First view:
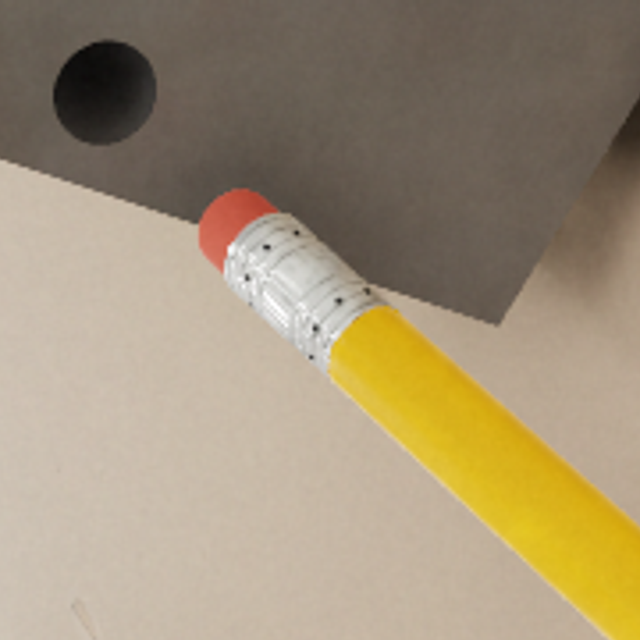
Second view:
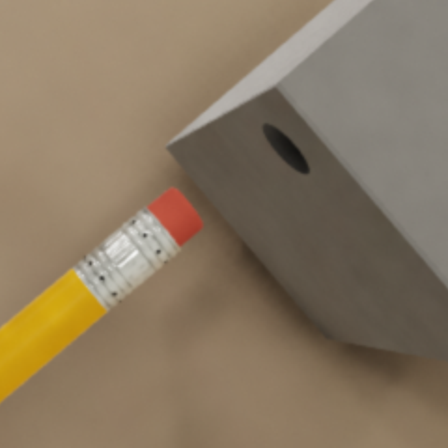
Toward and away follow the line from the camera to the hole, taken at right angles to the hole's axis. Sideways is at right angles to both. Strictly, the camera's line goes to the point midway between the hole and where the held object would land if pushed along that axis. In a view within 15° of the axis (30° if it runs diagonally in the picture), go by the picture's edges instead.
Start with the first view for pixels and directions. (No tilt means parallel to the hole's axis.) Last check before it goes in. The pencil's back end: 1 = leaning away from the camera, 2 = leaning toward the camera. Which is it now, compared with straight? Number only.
1
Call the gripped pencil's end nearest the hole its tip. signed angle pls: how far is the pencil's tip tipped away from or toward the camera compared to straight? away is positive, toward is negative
-7°
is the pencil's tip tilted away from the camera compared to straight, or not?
no
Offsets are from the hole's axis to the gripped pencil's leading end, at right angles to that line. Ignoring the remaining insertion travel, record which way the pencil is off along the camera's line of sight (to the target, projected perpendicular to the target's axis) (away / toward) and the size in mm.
Away, 5 mm
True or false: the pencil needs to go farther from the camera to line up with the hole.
False
